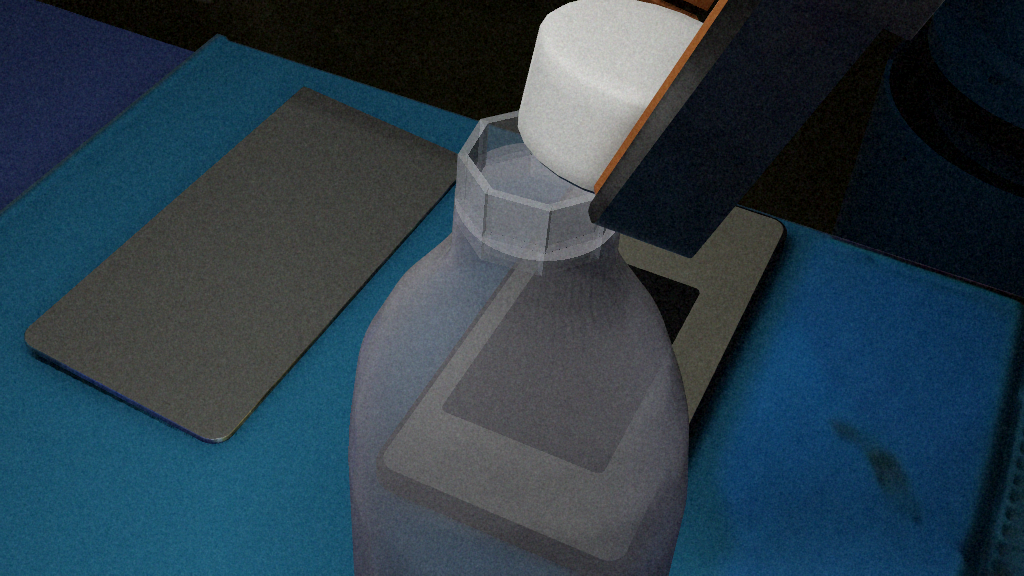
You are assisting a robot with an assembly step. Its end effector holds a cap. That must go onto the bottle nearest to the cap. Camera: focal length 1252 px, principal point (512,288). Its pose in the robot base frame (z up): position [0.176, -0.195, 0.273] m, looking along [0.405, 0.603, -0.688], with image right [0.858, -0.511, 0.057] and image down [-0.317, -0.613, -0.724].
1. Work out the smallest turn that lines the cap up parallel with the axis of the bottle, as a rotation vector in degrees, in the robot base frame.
[-1, -10, 0]
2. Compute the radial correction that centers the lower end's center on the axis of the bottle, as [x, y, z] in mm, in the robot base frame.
[-8.0, 7.1, 0.0]
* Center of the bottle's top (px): (543,155)
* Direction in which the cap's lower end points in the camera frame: [-0.20, 0.76, 0.62]
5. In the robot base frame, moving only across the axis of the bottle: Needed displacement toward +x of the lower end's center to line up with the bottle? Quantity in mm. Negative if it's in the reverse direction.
-8.0
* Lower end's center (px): (618,146)
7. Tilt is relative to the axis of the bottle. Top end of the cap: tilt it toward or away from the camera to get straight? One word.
toward
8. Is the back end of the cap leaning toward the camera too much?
No
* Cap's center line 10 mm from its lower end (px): (637,86)
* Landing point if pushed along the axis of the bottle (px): (615,167)
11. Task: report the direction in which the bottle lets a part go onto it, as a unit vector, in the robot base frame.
[0.00, 0.00, -1.00]
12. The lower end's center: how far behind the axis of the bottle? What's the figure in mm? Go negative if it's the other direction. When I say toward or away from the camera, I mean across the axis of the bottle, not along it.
-0.9
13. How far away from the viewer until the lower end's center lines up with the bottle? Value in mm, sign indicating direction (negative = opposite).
0.9
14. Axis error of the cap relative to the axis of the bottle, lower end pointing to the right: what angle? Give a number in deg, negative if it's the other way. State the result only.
-8.0
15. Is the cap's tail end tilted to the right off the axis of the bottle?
Yes
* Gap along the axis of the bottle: 3.9 mm
